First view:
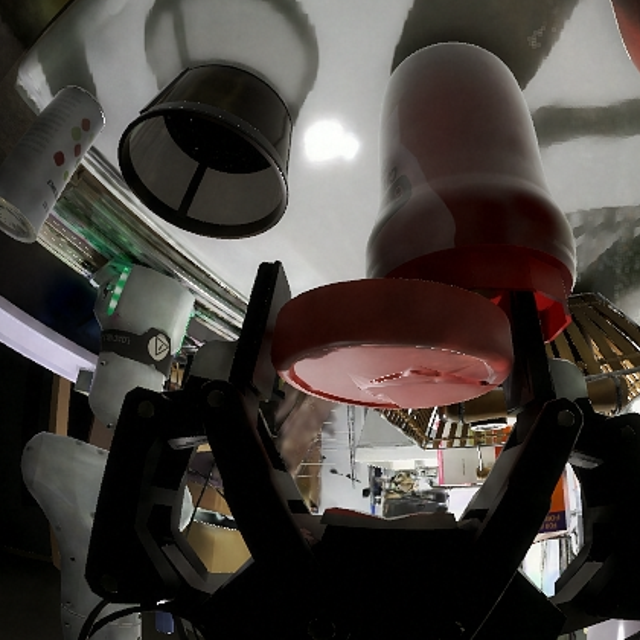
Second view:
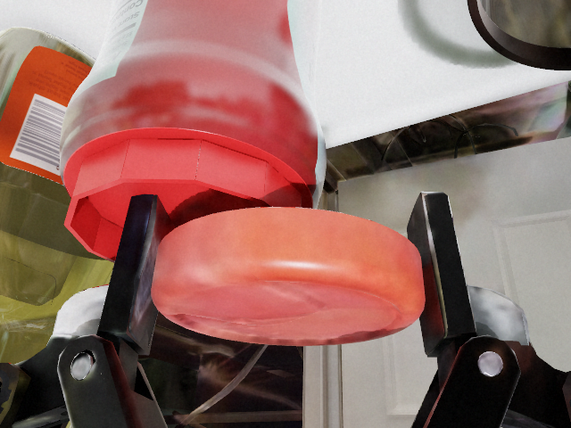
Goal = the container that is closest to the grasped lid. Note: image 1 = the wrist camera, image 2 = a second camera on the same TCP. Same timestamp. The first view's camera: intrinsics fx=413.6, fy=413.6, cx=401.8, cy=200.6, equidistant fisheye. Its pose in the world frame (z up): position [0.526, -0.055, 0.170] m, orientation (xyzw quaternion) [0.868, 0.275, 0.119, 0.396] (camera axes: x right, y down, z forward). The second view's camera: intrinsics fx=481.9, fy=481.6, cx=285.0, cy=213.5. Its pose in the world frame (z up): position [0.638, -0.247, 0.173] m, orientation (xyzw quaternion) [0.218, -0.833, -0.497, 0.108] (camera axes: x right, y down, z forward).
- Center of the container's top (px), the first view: (476, 333)
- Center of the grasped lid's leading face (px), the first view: (392, 337)
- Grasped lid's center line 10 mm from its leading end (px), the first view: (391, 370)
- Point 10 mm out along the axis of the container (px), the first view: (479, 363)
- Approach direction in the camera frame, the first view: [0.01, -0.75, 0.66]
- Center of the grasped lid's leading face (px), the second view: (288, 266)
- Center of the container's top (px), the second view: (187, 241)
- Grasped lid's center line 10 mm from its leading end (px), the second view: (287, 304)
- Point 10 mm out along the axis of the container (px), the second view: (181, 279)
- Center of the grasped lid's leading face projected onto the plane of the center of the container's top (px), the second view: (289, 251)
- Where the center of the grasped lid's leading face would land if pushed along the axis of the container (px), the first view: (392, 324)
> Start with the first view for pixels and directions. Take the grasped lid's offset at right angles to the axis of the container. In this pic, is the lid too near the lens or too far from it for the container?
Too near
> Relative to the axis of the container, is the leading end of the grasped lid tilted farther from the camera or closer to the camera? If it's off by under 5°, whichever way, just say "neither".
neither
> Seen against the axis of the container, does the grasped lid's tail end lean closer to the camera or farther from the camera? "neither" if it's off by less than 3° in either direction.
neither
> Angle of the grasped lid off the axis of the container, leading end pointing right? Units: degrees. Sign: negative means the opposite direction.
0
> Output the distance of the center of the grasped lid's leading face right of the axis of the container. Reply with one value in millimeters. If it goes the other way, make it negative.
-24.5
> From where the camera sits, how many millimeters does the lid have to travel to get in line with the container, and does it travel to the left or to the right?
24.5 mm, to the right
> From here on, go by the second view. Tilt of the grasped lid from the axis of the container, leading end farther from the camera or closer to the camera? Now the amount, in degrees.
1° closer
